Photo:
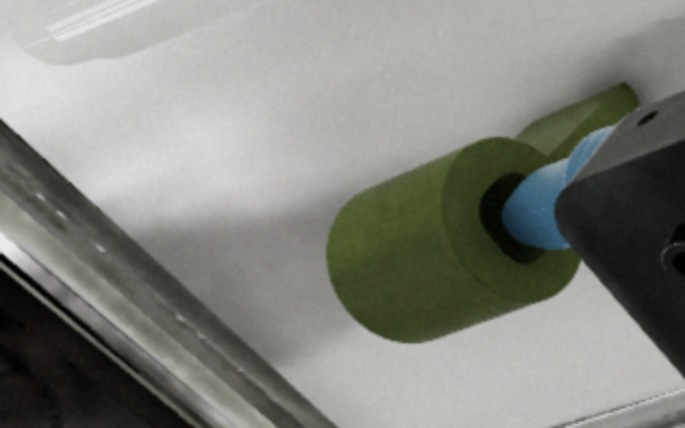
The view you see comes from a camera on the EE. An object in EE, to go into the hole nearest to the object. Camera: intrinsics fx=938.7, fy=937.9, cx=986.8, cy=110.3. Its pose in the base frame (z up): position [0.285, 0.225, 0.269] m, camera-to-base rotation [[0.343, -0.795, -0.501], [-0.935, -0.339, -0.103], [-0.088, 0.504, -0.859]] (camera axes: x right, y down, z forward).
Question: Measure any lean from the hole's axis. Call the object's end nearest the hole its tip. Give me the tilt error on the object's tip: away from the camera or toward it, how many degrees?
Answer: Away from the camera, 12.2°
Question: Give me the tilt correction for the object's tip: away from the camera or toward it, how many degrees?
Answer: Toward the camera, 12.2°
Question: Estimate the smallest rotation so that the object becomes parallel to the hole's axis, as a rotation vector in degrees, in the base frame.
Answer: [9, 9, 0]
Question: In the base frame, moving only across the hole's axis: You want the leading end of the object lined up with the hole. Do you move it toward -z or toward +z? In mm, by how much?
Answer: 0.1 mm +z
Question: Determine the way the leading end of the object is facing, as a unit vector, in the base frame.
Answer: [-0.70, 0.68, -0.23]
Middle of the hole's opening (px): [520, 217]
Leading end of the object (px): [530, 213]
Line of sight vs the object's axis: 35.2°
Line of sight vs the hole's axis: 46.6°
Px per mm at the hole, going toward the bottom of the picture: 3.7
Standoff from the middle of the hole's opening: 3.5 mm
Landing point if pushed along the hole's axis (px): [520, 217]
